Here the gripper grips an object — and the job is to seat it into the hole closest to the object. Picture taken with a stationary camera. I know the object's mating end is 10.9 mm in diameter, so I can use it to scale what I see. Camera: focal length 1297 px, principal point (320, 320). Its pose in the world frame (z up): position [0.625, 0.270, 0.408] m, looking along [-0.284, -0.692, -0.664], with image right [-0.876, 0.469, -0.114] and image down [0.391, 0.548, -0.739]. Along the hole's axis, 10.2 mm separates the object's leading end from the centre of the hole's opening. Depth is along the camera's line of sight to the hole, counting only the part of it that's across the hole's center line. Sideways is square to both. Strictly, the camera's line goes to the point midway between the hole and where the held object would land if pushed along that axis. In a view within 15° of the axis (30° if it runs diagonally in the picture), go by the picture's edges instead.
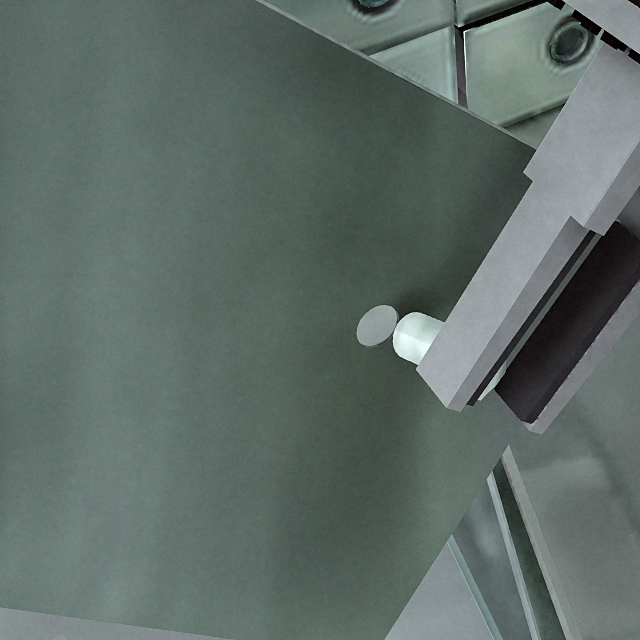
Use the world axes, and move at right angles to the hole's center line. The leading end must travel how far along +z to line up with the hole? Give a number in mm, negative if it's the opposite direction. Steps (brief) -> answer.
Move toward the bottom of the picture ≈ 3.8 mm, along [0.88, 0.05, -0.48]
Move to the far side ≈ 0.4 mm, along [-0.48, 0.08, -0.87]
z: 3.8 × -0.48 + 0.4 × -0.87 = -2.2 mm
=> -2.2
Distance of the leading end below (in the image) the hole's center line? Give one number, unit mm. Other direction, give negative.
-3.8
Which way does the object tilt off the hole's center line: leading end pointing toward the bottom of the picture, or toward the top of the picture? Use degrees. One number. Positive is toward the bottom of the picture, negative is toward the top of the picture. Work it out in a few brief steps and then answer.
Leading end at (410, 334)
10 mm back along its center line: (437, 346)
If it were straight, that would be at (433, 356)
The difference has a component of 10.4 px toward the top of the picture
At about 4.52 px/mm, that's 10.4 / 4.52 = 2.3 mm
Its rear end leans asin(2.3 / 10) = 13° that way, so its leading end points toward the bottom of the picture
=> +13
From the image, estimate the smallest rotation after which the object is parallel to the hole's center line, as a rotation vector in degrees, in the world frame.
[-11, 1, -9]
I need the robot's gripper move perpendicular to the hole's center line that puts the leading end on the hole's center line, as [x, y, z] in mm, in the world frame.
[3.1, 0.2, -2.2]
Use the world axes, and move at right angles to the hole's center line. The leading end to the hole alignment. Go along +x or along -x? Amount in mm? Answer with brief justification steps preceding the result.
Move toward the bottom of the picture ≈ 3.8 mm, along [0.88, 0.05, -0.48]
Move to the far side ≈ 0.4 mm, along [-0.48, 0.08, -0.87]
x: 3.8 × 0.88 + 0.4 × -0.48 = 3.2 mm
=> +x, 3.2 mm
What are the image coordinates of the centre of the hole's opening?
(377, 326)
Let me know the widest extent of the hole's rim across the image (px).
49 px
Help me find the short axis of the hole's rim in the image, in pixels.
35 px
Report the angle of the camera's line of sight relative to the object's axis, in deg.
42°
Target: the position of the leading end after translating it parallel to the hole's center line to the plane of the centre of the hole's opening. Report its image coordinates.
(388, 313)
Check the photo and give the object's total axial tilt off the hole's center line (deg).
14°
